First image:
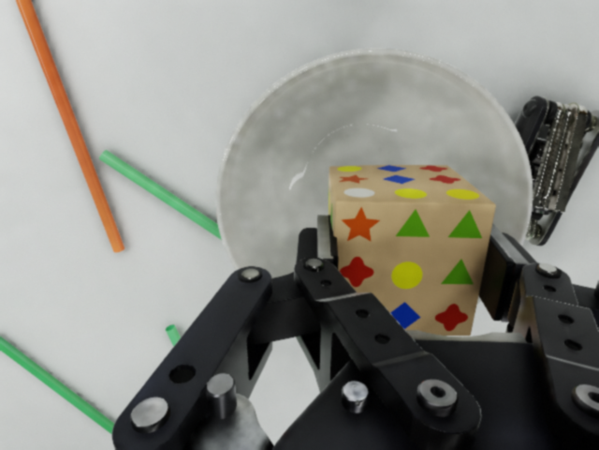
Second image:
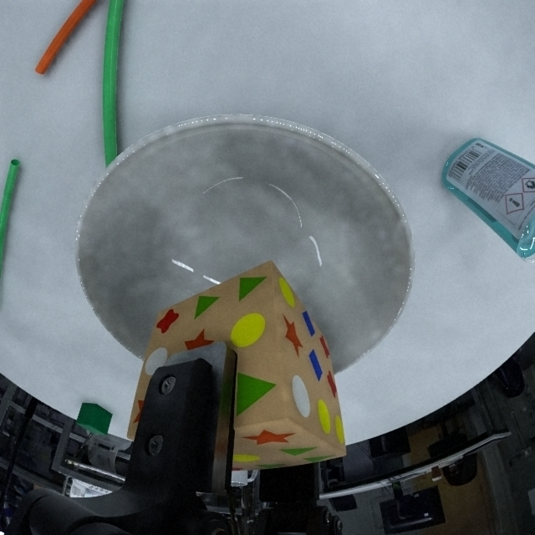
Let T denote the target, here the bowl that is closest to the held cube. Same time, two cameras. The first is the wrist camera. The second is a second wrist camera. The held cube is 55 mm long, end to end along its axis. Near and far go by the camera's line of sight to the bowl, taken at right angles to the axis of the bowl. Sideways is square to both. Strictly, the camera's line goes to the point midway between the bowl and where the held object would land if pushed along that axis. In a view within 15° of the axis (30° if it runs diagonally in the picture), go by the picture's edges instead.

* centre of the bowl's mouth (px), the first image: (369, 216)
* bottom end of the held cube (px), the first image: (384, 219)
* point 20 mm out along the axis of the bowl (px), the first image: (374, 233)
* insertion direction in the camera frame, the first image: [0.05, -0.39, 0.92]
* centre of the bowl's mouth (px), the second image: (238, 311)
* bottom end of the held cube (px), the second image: (246, 327)
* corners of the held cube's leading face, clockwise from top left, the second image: (158, 309), (272, 257), (327, 339), (230, 370)
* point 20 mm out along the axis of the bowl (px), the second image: (234, 350)
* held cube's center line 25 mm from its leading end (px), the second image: (245, 379)
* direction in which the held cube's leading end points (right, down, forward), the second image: [-0.03, -0.61, 0.79]
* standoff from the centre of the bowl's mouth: 4 mm
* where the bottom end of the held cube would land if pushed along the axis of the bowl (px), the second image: (247, 319)
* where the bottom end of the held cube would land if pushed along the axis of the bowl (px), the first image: (383, 216)
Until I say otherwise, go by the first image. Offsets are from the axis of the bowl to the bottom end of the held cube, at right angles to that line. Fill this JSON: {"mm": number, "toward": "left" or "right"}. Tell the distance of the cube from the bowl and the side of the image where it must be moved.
{"mm": 6, "toward": "left"}
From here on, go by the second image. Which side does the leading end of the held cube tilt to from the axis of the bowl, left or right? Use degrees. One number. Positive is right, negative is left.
-1
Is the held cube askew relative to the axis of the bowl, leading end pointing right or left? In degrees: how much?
left, 1°
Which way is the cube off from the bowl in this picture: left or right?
right
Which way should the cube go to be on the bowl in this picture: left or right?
left
